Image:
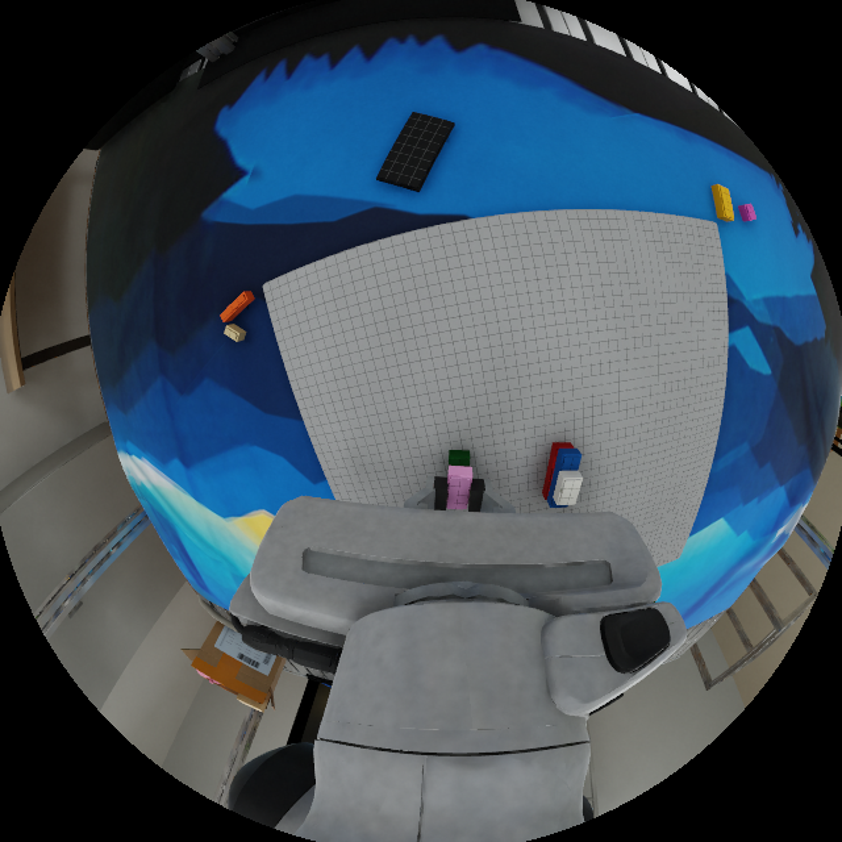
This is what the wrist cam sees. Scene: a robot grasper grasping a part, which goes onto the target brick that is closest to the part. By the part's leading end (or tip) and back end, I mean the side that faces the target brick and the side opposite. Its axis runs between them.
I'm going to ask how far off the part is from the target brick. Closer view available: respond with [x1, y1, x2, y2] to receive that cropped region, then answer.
[400, 400, 540, 540]
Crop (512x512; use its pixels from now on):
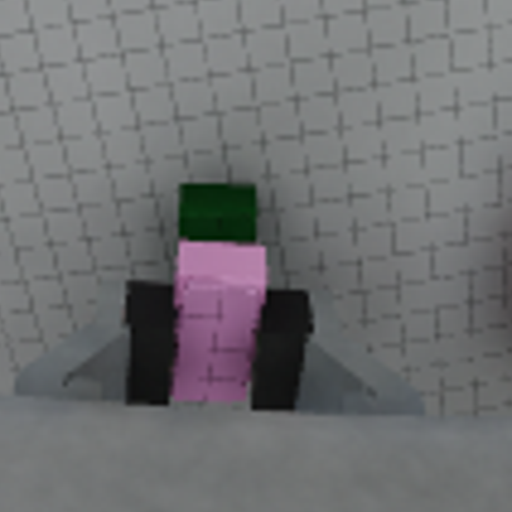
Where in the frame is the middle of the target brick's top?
(215, 279)
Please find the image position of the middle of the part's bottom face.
(213, 306)
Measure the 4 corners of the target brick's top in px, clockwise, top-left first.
(183, 214), (254, 216), (245, 339), (178, 337)
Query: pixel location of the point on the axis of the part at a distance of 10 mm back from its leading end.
(213, 343)
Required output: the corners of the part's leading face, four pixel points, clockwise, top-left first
(179, 240), (265, 245), (244, 366), (166, 361)
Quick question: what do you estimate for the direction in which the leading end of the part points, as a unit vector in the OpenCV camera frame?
[0.10, -0.51, 0.85]
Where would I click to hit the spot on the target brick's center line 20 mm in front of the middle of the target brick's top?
(216, 337)
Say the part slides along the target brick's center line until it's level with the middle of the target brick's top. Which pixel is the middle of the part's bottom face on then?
(213, 270)
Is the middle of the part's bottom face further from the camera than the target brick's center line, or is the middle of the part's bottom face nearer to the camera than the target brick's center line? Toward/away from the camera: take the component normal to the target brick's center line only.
Nearer
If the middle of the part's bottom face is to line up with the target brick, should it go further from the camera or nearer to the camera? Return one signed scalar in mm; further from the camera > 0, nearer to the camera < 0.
2
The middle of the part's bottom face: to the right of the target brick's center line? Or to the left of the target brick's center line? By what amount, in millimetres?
0 mm
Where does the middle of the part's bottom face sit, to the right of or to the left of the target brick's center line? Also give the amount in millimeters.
0 mm
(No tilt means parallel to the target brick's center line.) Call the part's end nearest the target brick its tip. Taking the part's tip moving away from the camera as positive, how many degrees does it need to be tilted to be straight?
8°
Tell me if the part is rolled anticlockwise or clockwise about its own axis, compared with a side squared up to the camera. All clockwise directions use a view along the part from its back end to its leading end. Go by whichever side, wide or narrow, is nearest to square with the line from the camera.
Clockwise
